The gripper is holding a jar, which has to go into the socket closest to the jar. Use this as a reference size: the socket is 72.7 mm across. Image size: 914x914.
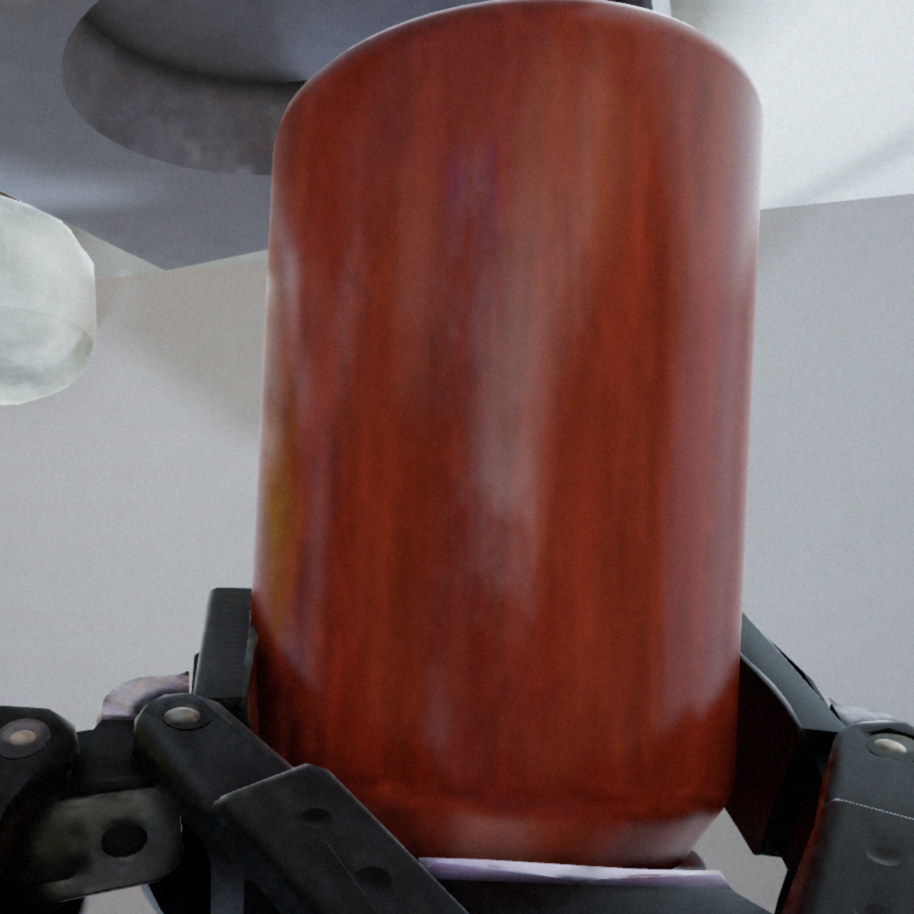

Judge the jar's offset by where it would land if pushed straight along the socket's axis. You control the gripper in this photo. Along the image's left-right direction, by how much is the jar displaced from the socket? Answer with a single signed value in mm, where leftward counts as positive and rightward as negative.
-31.9 mm

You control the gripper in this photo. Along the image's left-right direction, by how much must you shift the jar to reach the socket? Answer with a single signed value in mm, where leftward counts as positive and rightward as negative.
+31.9 mm

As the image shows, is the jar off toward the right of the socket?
Yes

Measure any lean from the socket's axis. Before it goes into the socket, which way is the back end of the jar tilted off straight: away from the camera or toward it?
The back end is tilted 5° toward the camera.

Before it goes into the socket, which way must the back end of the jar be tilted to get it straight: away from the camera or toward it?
The back end must be tilted 5° away from the camera.

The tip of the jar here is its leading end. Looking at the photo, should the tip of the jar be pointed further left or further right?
It should be pointed further left.

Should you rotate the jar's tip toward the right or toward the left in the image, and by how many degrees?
Toward the left, 5°
